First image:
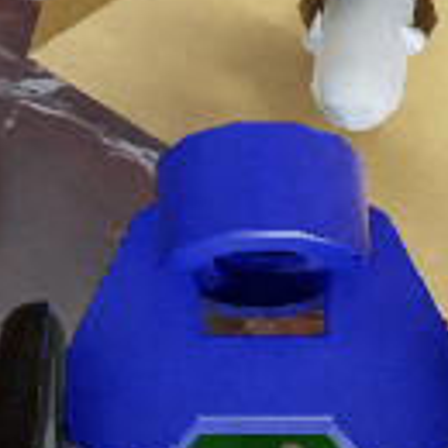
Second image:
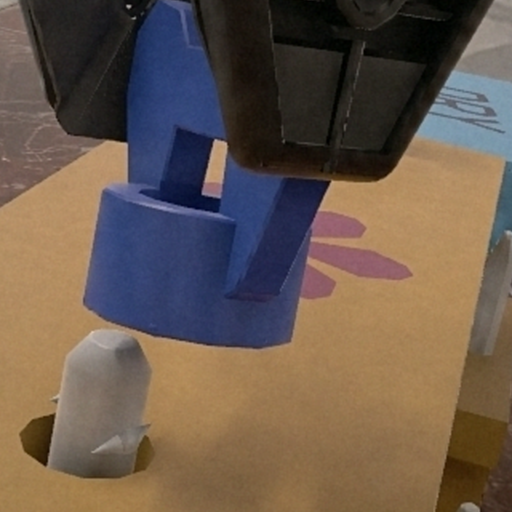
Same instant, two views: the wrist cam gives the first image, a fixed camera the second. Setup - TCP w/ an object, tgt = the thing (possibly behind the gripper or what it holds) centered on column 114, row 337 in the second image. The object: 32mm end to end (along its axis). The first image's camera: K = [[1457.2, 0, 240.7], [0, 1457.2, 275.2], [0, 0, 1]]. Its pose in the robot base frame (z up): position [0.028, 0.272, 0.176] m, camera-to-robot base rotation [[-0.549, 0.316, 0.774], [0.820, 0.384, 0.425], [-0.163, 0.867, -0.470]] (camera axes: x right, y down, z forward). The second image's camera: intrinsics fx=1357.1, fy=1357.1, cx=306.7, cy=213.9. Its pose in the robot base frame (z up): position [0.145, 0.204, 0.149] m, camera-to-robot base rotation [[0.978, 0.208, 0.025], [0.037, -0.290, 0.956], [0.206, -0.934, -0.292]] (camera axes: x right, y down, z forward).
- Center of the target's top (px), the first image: x=352, y=116
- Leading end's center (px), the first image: x=259, y=169
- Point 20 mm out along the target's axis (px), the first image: x=325, y=288
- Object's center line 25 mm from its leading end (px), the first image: x=263, y=402
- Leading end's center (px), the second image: x=188, y=322
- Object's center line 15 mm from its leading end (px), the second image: x=214, y=177
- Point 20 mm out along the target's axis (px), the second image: x=146, y=159
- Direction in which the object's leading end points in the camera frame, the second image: [-0.19, 0.98, 0.10]
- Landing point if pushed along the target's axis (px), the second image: x=178, y=372
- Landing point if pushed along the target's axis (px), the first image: x=268, y=124

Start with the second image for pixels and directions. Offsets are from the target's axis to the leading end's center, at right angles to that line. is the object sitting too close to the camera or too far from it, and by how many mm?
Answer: too close to the camera, 5.8 mm

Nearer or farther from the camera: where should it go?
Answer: farther

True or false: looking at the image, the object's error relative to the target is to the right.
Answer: True

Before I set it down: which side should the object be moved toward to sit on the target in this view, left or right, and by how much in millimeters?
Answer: Left, 7.2 millimeters

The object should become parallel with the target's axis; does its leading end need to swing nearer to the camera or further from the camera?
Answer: Further

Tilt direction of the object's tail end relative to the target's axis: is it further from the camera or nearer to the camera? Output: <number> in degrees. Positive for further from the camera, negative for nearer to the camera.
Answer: +11

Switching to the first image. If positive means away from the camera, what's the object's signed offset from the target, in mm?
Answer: +3.8 mm

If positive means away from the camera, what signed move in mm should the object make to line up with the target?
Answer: -3.8 mm

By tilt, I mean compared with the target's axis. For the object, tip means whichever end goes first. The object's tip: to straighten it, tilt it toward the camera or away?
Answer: Away, by 4°.

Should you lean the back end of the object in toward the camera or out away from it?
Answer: toward
